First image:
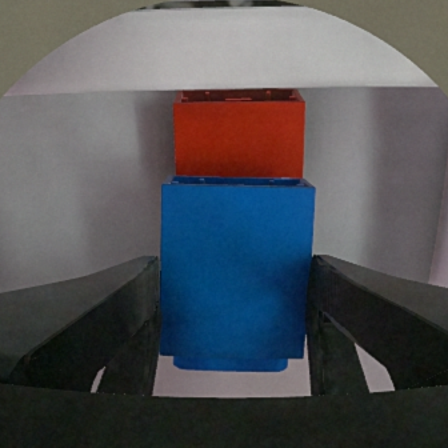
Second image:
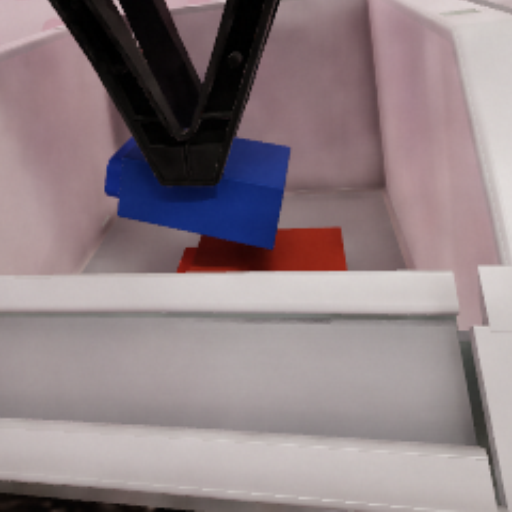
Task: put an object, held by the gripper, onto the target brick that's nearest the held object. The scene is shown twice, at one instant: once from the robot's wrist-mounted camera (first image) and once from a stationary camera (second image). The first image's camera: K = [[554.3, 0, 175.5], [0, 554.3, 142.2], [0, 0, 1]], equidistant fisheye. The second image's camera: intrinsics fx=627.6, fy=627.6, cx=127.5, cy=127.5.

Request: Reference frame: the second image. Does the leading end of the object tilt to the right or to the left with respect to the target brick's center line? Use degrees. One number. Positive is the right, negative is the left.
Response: -14

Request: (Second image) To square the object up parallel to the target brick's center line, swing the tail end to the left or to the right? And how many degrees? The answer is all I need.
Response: left, 14°

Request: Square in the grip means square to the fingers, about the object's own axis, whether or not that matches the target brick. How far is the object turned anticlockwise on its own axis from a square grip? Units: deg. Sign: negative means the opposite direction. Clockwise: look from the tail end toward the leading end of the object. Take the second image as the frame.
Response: -2

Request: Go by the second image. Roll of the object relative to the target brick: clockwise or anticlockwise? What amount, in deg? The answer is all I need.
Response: clockwise, 2°

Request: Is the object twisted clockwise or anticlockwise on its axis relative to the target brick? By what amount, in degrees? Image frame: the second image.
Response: clockwise, 2°

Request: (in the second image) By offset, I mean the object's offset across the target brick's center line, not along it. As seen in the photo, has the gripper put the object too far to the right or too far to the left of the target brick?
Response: It has put it too far to the left.

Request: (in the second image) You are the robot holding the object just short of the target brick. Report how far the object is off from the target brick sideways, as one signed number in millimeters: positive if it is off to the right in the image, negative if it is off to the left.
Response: -15 mm

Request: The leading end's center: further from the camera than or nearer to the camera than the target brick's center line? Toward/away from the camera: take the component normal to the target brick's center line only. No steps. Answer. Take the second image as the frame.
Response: further

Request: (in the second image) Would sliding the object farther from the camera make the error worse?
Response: Yes

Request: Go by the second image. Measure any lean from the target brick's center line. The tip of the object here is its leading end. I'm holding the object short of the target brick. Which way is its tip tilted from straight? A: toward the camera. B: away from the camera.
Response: B

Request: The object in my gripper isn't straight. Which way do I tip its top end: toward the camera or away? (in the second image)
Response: Away from the camera.

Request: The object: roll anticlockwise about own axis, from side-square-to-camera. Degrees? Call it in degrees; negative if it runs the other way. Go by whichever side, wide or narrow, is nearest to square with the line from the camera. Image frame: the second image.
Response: -7

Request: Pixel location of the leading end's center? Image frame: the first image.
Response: [234, 257]

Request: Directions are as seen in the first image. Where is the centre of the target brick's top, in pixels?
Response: [239, 178]

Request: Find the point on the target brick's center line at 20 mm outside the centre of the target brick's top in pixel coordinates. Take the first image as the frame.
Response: [242, 211]

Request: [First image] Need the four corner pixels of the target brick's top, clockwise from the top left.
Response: [172, 102], [306, 101], [300, 246], [177, 247]

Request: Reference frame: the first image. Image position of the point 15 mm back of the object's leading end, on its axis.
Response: [235, 275]

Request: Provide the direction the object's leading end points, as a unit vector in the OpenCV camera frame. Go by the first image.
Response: [0.08, -0.05, 1.00]

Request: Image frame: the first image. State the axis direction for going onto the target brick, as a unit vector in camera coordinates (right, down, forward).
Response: [0.08, -0.30, 0.95]

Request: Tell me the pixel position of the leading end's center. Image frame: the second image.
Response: [204, 207]

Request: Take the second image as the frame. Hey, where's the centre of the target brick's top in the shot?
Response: [266, 254]

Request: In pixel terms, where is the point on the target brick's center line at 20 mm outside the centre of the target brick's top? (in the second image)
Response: [259, 181]

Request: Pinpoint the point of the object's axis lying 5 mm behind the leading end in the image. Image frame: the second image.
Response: [206, 190]

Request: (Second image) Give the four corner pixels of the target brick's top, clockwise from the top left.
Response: [201, 230], [341, 226], [350, 285], [182, 286]

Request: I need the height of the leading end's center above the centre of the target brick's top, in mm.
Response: 13 mm

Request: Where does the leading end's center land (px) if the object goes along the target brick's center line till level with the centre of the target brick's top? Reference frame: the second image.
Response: [209, 252]

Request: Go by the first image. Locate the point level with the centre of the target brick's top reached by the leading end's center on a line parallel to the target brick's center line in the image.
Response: [233, 232]

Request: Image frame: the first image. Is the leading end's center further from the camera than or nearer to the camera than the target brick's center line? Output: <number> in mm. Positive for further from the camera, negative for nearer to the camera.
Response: 15

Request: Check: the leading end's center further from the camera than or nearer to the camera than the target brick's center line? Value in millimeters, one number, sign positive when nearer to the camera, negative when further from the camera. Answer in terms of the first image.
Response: -15

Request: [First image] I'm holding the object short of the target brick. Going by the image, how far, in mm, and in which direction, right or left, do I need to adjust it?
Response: 2 mm, right

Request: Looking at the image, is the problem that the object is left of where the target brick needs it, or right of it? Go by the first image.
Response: It's left of it.
